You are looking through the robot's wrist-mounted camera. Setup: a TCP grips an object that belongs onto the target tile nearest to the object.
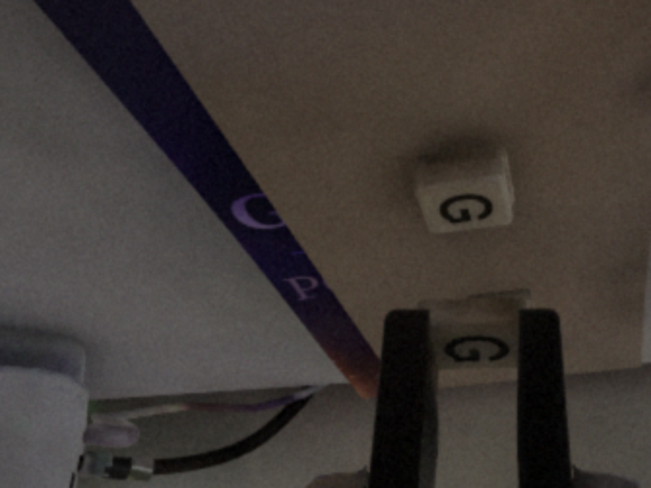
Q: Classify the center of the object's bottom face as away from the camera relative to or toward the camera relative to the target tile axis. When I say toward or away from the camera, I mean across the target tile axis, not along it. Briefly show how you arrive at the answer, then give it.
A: Leading end at (474, 323), target tile at (465, 207)
Gap along the axis ≈ 32.8 mm
Pushed straight on, it lands at (465, 180)
Its miss has a component of 27.2 px toward the camera
Scale that way ≈ 2.75 px/mm
Offset = 27.2 / 2.75 = 9.9 mm
So: toward
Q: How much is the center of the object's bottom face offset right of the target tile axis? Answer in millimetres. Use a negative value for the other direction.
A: 0.5
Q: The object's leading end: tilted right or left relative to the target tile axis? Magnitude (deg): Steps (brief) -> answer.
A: Leading end at (474, 323)
10 mm back along its center line: (473, 374)
If it were straight, that would be at (477, 375)
The difference has a component of 3.8 px left
At about 5.71 px/mm, that's 3.8 / 5.71 = 0.7 mm
Its rear end leans asin(0.7 / 10) = 4° that way, so its leading end points right
So: right, 4 degrees
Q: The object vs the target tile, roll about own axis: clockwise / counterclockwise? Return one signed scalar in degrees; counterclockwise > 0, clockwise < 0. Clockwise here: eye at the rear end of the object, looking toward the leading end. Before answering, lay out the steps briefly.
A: Across its leading end, its midline runs from (421, 324) to (527, 322)
Matched to the target tile, that would run from (422, 326) to (526, 320)
So it's rolled about 6° clockwise
So: -6
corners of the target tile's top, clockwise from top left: (411, 187), (503, 175), (513, 225), (430, 236)
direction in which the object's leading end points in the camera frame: [0.00, -0.82, 0.57]
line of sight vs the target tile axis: 55 degrees
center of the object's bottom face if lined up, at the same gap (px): (473, 346)
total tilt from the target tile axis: 4 degrees
